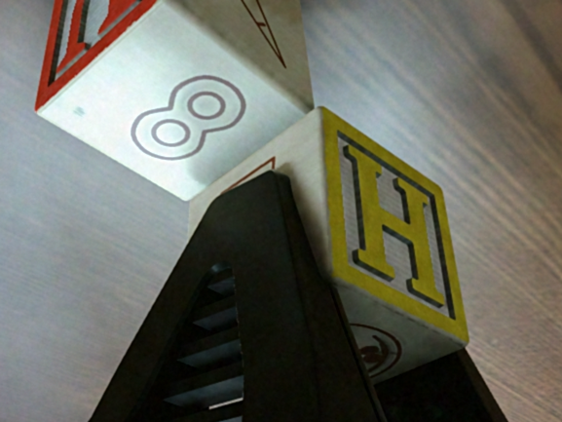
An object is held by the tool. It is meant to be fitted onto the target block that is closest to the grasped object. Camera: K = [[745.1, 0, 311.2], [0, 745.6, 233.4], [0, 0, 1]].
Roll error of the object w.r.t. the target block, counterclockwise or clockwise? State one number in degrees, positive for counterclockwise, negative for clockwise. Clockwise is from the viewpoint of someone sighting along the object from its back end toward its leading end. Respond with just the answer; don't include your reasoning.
5

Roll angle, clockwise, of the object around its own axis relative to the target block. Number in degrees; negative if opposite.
-5

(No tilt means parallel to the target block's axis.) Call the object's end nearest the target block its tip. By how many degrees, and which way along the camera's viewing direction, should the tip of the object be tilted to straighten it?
3° away from the camera

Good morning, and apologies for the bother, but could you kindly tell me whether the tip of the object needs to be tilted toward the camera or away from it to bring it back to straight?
Away

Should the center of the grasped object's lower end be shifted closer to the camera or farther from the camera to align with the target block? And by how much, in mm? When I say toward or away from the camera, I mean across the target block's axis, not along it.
Closer, 15 mm

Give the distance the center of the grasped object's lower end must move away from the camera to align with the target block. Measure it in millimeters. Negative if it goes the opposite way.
-15

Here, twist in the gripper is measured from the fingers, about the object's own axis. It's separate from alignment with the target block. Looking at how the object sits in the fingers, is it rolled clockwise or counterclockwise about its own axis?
Counterclockwise
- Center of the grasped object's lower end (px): (316,191)
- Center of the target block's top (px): (177,114)
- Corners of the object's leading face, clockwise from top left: (188,196), (318,99), (444,186), (314,260)
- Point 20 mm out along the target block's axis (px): (175,219)
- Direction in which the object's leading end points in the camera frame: [-0.04, -0.82, 0.57]
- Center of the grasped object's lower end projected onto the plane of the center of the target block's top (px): (314,175)
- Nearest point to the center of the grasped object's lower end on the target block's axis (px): (177,131)
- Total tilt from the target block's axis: 4°
